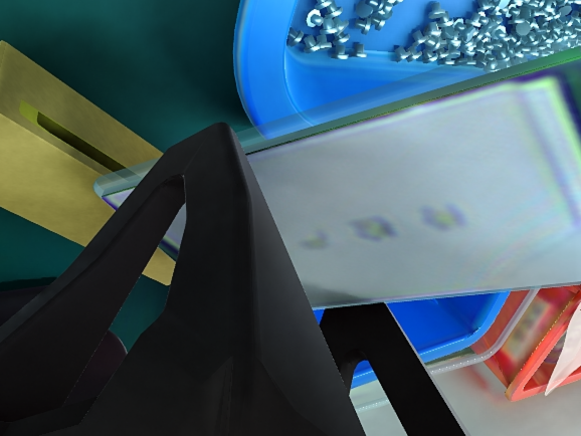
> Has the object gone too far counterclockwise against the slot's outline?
No
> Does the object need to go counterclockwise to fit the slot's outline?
Yes
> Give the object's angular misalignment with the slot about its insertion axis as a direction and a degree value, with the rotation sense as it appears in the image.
clockwise 14 deg
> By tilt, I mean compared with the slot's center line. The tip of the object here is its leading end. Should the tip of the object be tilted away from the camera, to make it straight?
No
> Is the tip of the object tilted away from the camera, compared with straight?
Yes
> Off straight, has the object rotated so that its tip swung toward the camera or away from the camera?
Away from the camera
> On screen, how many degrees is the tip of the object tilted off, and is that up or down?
7°, up
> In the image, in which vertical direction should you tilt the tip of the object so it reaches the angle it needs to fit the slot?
Down
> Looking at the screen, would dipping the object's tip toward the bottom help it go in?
Yes
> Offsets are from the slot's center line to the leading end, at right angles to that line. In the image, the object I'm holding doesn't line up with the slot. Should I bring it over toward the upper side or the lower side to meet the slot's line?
upper
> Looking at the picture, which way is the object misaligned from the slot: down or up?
Down
